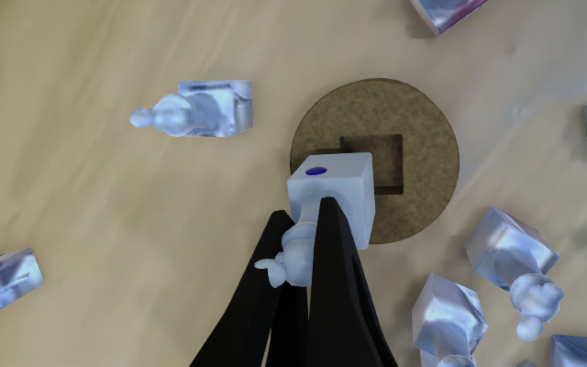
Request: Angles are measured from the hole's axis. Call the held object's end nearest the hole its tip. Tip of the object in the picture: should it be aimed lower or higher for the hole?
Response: lower
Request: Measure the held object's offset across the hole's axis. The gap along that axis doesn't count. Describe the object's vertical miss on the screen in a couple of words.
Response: Too far down
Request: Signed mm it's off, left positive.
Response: 10 mm
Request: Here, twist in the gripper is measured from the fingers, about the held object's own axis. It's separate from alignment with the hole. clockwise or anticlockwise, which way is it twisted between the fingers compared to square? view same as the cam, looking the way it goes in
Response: clockwise
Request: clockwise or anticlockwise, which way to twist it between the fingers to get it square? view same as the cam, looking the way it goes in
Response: anticlockwise
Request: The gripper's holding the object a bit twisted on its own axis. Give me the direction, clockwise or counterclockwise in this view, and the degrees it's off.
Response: Clockwise, 8.3°
